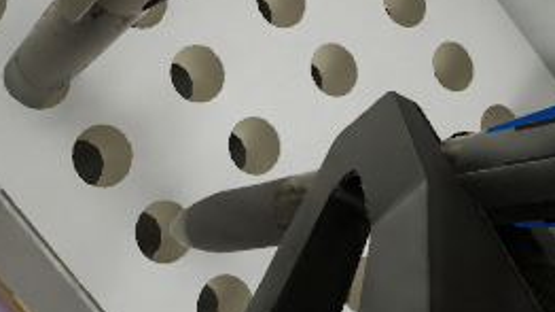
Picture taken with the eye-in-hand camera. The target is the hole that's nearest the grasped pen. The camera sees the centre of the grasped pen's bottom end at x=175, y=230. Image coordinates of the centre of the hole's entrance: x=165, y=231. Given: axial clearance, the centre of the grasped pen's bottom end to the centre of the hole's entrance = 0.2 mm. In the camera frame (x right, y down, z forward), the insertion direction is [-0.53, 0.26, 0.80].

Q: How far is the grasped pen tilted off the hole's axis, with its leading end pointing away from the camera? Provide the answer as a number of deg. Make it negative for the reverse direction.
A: -1.3
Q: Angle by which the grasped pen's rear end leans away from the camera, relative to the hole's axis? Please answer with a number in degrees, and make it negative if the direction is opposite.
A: 1.3
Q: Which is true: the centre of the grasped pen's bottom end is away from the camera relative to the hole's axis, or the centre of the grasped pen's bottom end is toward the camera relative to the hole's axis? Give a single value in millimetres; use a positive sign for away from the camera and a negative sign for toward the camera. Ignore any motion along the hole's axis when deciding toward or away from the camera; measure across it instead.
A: 2.0
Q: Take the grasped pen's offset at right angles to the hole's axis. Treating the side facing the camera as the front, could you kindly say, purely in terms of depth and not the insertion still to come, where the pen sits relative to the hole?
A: Behind it
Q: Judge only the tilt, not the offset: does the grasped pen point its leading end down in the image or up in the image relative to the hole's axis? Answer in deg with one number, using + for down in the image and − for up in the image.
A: -0.6
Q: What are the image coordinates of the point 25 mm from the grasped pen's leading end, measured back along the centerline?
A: x=233, y=220
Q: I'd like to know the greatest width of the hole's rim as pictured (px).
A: 64
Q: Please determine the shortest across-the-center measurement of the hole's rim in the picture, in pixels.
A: 59
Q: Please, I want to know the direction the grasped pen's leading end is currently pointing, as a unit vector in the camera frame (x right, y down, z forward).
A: [-0.56, 0.25, 0.79]
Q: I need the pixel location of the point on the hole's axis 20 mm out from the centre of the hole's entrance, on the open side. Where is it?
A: x=207, y=223
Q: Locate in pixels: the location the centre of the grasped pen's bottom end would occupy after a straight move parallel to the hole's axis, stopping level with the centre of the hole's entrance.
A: x=175, y=230
